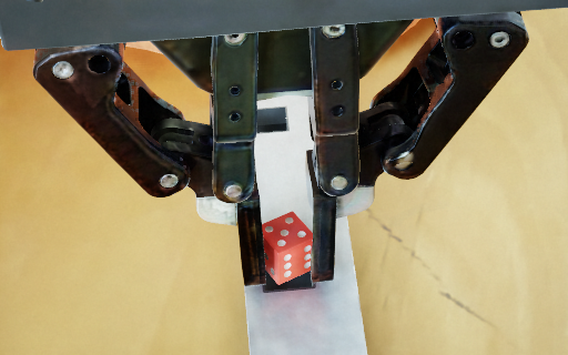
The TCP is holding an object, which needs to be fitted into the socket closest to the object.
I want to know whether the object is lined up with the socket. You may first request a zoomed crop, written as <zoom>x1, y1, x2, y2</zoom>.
<zoom>240, 200, 360, 320</zoom>
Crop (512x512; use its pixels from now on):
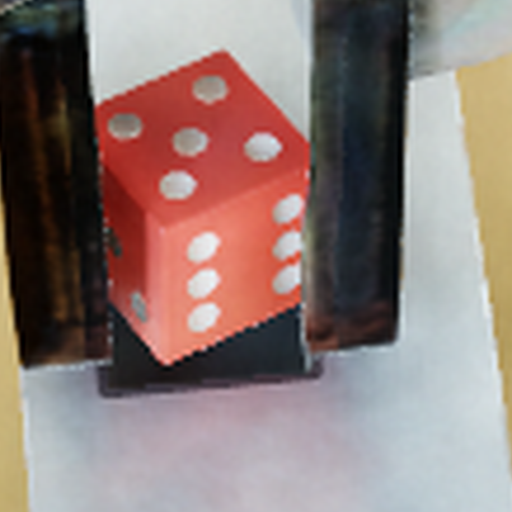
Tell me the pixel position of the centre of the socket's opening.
(201, 296)
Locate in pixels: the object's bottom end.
(195, 272)
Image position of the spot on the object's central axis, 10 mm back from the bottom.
(194, 177)
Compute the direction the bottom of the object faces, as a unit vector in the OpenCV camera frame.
[0.01, 0.74, 0.67]
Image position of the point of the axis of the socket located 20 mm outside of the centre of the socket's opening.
(193, 136)
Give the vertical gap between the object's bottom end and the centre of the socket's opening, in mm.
3.1
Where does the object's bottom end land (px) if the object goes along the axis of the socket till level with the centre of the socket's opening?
(197, 296)
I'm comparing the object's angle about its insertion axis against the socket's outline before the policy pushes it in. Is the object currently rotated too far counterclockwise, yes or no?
Yes.
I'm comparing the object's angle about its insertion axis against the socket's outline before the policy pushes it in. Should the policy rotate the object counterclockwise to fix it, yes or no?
No.
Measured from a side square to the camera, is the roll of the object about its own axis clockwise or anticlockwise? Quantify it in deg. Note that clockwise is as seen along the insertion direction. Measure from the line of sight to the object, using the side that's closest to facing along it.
30.9 deg anticlockwise
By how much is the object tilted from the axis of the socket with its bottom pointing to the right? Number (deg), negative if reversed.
-1.4
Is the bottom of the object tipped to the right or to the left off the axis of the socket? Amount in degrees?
1.4 deg left
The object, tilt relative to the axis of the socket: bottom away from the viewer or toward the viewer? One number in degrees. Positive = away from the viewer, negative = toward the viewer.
-8.8
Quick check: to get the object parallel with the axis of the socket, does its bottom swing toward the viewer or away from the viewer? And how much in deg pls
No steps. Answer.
8.8 deg away
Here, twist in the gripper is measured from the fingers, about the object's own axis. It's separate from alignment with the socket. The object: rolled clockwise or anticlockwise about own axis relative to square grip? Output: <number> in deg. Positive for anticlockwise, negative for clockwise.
26.2
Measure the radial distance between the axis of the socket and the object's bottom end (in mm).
0.3
